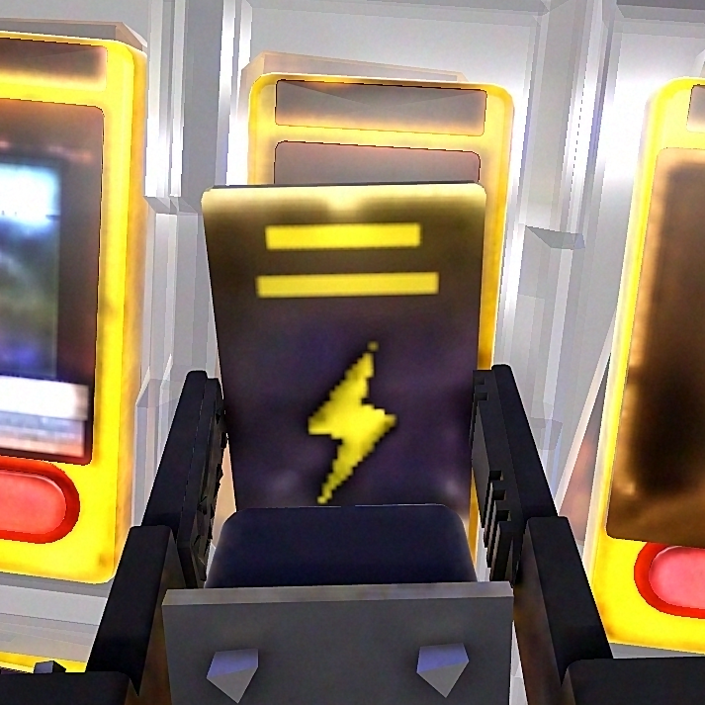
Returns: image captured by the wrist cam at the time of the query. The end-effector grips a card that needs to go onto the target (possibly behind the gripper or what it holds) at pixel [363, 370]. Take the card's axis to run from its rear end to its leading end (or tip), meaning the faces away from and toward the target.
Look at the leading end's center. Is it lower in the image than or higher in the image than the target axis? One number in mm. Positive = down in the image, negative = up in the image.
0.4
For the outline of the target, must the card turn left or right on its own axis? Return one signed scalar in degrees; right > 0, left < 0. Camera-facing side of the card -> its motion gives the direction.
4
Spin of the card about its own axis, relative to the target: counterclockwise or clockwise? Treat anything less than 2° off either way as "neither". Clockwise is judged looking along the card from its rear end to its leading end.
Counterclockwise
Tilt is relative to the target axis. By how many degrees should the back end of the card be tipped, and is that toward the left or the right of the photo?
6°, toward the left.
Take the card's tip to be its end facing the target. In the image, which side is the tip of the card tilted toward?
Left
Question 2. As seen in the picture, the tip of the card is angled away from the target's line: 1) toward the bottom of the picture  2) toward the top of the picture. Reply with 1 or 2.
2
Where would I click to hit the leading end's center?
[350, 404]
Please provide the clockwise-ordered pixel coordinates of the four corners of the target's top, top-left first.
[248, 70], [517, 84], [468, 643], [230, 619]
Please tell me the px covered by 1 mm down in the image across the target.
4.3
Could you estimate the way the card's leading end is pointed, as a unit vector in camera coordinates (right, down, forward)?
[-0.02, -0.45, 0.89]
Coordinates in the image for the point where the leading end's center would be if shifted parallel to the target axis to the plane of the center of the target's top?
[364, 372]
